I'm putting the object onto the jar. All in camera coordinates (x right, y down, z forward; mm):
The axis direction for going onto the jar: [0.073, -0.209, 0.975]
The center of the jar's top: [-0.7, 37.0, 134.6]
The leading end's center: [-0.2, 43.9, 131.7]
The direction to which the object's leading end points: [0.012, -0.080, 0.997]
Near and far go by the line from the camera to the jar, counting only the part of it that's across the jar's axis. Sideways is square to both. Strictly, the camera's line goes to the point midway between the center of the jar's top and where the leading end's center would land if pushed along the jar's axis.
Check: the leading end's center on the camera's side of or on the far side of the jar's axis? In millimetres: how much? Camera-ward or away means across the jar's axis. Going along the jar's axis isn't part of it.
Far side, 5.9 mm
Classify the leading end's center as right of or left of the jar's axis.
Right
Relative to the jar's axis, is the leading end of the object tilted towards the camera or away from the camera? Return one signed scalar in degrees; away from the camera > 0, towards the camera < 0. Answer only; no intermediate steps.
+8
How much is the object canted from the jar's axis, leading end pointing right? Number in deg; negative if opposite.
-2
